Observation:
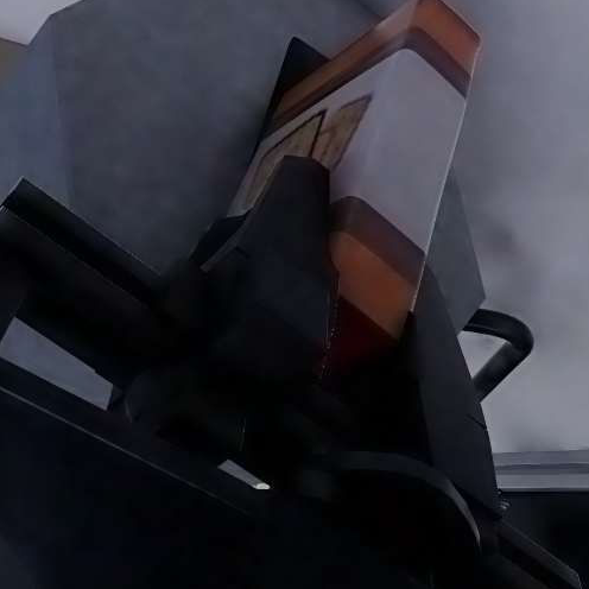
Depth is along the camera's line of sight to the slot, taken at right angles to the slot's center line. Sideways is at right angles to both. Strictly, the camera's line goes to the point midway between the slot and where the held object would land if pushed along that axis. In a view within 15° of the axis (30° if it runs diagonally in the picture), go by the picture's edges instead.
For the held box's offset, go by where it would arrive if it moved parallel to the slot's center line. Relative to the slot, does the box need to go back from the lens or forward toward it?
Back from the lens, 19.3 mm.

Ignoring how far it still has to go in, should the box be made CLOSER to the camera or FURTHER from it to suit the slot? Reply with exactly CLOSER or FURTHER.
FURTHER

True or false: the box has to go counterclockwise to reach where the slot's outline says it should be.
True.

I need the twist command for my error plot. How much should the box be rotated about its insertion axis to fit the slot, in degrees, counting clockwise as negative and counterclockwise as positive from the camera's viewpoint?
6.5°

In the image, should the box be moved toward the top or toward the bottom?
Top

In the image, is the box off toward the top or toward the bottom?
Bottom

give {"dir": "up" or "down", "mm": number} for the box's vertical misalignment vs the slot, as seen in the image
{"dir": "down", "mm": 7.2}
